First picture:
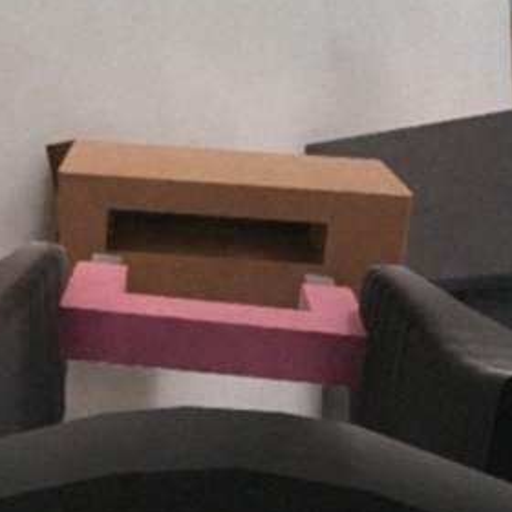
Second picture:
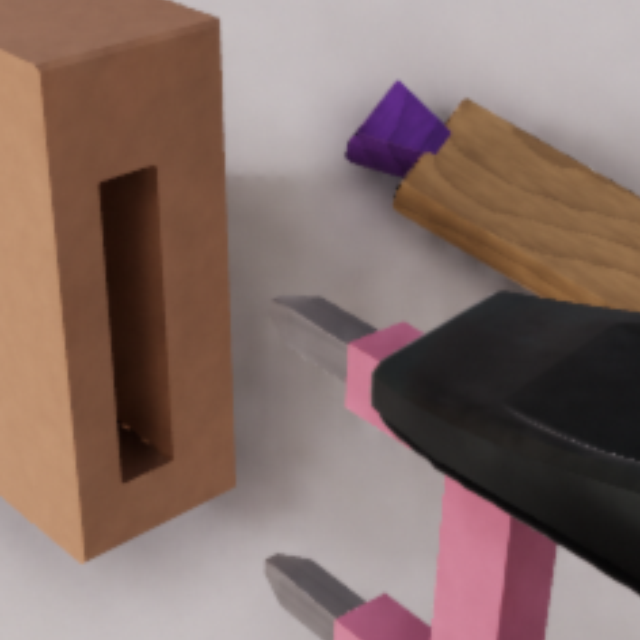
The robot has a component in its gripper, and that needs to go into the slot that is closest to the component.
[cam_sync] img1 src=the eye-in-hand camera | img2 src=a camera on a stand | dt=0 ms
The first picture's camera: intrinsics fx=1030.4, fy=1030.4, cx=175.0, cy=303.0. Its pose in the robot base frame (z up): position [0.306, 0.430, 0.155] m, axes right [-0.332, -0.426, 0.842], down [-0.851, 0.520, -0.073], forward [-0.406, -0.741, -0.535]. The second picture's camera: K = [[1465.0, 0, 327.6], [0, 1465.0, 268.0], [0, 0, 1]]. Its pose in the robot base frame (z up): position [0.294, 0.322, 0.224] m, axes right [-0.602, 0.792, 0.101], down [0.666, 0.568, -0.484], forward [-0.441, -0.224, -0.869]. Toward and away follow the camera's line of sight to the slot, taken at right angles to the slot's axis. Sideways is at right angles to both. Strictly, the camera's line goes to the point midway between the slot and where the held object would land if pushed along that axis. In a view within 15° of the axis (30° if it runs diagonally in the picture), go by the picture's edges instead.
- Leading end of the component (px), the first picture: (210,271)
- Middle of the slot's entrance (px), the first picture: (216,237)
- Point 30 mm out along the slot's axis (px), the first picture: (222,281)
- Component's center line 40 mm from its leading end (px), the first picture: (213,348)
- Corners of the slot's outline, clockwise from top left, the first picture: (107,208), (328,223), (323,264), (105,250)
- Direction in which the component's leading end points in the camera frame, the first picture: [0.02, -0.30, 0.95]
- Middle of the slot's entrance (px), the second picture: (138,330)
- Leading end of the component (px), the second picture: (273,439)
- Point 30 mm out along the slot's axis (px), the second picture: (287,423)
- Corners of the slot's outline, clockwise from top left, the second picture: (98,182), (156,163), (173,460), (121,484)
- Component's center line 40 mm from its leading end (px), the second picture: (525,616)
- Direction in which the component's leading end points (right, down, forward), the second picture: [-0.65, -0.36, 0.67]
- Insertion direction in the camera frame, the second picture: [-0.67, -0.34, 0.66]
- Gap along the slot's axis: 29.0 mm
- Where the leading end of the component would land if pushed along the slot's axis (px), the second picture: (130,348)
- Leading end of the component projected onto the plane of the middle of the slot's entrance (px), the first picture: (206,229)

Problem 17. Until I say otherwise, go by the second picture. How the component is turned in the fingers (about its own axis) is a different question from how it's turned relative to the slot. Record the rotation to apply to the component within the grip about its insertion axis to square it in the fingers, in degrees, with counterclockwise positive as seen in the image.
+3°

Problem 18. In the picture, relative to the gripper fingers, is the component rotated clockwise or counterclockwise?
It's rotated clockwise.

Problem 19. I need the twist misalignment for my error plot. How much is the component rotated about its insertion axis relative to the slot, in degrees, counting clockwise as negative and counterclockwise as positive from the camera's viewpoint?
-2°

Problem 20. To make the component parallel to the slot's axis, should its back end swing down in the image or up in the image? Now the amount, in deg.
Up, 2°

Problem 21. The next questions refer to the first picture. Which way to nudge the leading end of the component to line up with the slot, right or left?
Right

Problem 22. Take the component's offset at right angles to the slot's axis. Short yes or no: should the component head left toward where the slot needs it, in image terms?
No
